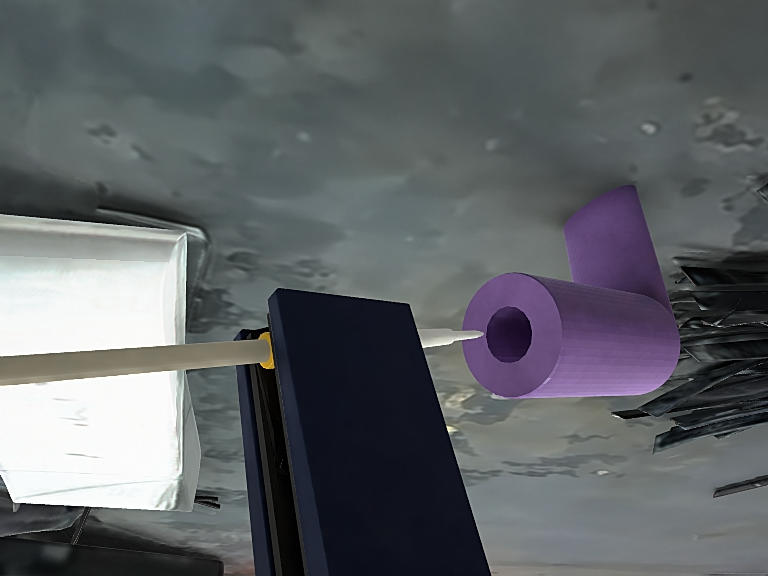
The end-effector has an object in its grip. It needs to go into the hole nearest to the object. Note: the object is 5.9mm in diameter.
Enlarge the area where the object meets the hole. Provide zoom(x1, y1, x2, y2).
zoom(390, 250, 540, 400)
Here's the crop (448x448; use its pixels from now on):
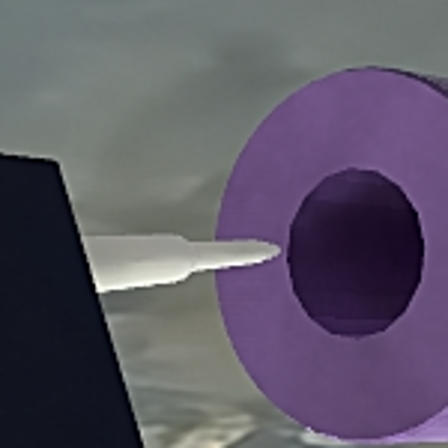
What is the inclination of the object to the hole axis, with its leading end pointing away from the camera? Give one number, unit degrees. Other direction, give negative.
-3
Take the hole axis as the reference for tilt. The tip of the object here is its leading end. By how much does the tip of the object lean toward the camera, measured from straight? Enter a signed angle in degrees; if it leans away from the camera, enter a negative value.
3°
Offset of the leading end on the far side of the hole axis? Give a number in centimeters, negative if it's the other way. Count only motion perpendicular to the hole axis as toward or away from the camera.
0.5
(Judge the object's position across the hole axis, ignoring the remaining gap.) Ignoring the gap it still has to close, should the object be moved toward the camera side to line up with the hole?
Yes
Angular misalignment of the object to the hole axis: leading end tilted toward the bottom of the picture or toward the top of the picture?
up
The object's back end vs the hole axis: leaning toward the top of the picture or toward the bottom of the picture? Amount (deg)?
6 deg down
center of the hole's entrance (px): [353, 252]
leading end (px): [276, 249]
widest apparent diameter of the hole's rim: 169 px
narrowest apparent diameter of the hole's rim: 136 px
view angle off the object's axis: 43 deg
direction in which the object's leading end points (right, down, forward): [0.78, -0.01, 0.63]
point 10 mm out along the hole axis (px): [261, 245]
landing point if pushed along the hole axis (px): [298, 251]
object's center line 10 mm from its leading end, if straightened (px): [181, 242]
